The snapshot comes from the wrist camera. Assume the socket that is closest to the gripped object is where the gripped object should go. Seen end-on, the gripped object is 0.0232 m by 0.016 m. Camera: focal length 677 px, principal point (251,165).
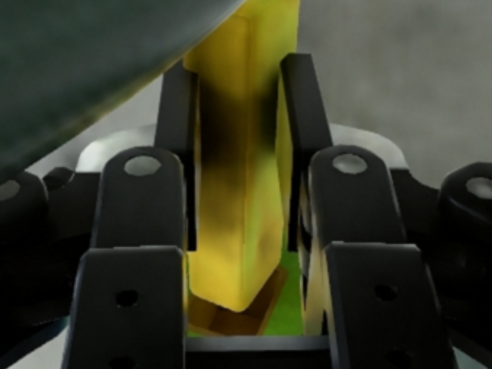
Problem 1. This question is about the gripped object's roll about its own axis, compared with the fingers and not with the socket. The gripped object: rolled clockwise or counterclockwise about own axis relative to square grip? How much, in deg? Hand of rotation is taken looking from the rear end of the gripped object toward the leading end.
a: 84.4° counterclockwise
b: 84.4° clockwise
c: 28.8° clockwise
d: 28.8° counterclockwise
c
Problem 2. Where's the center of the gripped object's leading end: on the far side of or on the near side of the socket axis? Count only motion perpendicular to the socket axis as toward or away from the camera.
Far side
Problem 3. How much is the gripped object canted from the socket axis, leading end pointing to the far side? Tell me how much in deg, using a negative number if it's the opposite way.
-1.9
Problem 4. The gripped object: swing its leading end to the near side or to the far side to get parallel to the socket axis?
Far side
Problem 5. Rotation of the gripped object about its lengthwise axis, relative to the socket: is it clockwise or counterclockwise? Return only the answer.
Clockwise
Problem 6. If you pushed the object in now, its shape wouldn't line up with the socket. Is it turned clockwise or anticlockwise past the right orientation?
It's turned clockwise past it.
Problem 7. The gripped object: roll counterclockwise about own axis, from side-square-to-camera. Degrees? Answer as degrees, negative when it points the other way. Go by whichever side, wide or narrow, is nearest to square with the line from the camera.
-26.6
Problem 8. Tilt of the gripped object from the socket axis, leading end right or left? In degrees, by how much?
0.0°
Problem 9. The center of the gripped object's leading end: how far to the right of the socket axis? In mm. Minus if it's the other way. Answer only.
0
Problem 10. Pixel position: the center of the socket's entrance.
(234,295)
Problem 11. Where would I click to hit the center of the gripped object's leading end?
(235,279)
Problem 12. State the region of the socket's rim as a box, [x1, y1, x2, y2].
[180, 253, 284, 343]
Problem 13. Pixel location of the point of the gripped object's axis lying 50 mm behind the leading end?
(240,101)
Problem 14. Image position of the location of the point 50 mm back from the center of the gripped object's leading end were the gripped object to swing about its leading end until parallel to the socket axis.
(240,105)
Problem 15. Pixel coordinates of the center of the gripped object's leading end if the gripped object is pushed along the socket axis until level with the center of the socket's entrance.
(235,286)
